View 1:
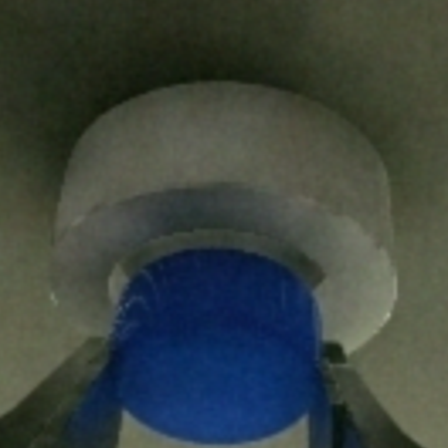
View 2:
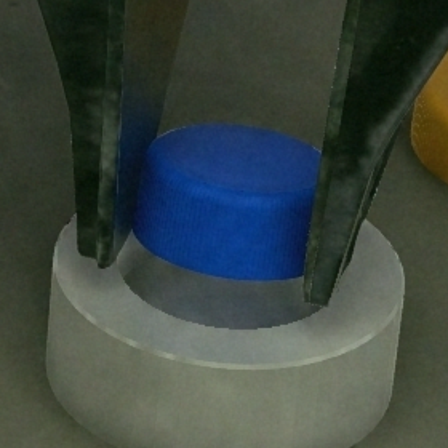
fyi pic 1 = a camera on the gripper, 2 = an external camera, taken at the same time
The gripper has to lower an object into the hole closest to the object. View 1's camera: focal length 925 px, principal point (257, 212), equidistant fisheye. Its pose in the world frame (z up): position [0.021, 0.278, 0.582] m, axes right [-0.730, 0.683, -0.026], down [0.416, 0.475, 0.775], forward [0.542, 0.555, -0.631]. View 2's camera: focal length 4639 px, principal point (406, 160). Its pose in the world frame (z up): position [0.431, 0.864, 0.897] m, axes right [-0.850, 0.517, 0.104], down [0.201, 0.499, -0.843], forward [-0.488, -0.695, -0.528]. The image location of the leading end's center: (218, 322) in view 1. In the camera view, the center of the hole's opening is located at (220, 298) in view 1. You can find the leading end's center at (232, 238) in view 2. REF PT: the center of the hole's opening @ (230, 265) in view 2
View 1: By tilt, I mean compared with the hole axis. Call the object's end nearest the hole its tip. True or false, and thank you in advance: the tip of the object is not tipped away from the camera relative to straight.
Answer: False
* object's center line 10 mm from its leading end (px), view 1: (214, 372)
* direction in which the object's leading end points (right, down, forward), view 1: [0.02, -0.65, 0.76]
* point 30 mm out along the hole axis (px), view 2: (246, 100)
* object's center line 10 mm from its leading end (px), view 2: (241, 179)
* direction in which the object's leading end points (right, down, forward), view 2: [-0.15, 0.92, 0.37]
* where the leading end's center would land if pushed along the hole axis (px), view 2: (230, 263)
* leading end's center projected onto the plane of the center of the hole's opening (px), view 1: (219, 296)
